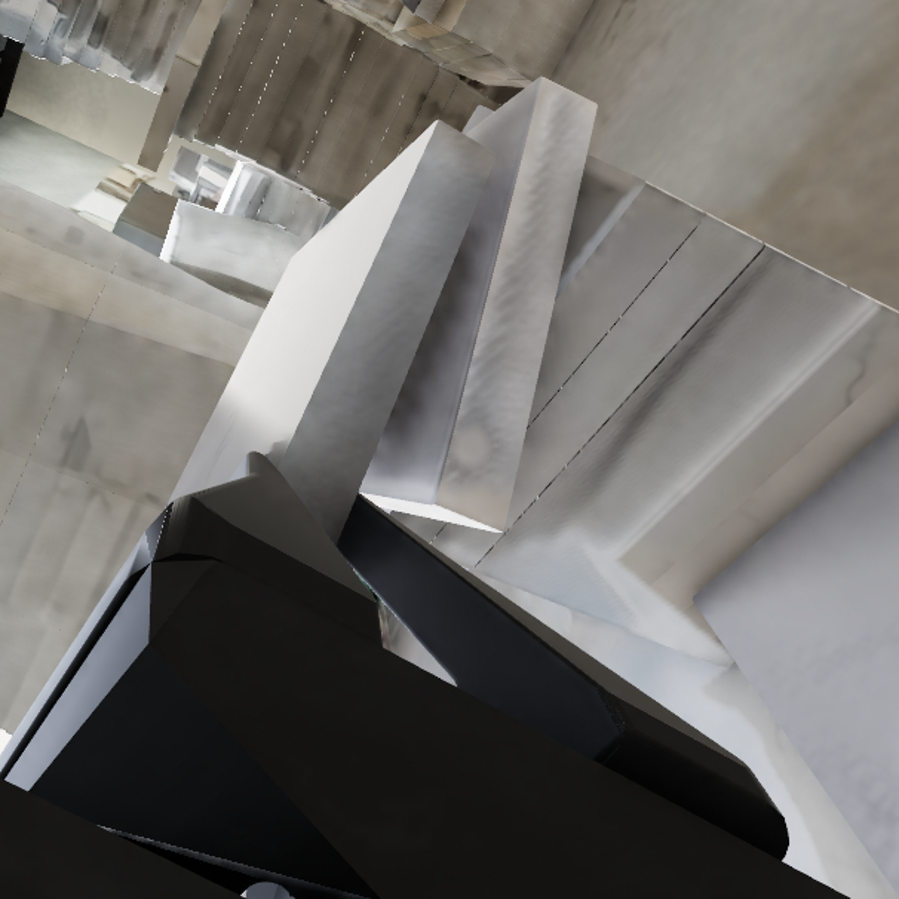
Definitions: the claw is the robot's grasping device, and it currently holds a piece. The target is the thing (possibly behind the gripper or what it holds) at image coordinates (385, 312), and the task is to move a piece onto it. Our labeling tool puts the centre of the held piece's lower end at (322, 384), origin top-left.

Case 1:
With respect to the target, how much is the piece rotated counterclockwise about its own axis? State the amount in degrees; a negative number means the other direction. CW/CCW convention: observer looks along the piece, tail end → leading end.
3

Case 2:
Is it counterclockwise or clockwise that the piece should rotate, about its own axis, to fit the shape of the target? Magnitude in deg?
clockwise, 3 deg

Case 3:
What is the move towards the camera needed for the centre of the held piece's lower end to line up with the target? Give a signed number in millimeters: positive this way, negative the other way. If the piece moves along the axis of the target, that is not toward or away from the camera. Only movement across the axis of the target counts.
-9.3

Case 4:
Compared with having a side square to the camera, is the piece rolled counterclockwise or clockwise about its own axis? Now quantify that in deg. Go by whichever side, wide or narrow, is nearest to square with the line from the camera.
counterclockwise, 18 deg

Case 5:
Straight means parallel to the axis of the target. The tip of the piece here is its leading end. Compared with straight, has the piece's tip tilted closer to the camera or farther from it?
Closer to the camera.

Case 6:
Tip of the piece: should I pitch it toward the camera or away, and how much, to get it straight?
Away, 3°

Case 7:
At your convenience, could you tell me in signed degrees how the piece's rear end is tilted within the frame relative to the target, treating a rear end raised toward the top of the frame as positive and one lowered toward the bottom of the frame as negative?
+7°

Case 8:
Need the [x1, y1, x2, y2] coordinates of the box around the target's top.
[271, 68, 549, 505]

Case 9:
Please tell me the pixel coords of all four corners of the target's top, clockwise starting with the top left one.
(361, 213), (549, 68), (433, 505), (271, 481)

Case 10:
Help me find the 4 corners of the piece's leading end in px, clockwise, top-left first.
(327, 279), (500, 147), (311, 606), (194, 553)

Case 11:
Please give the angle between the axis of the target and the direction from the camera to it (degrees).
70 deg

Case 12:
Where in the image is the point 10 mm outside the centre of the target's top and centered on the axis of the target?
(352, 297)

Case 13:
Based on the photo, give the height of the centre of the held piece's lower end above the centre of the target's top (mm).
11.2 mm

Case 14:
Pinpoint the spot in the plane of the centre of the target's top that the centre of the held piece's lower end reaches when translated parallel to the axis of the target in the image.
(360, 400)

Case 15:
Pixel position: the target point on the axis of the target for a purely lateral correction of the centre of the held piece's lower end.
(348, 295)
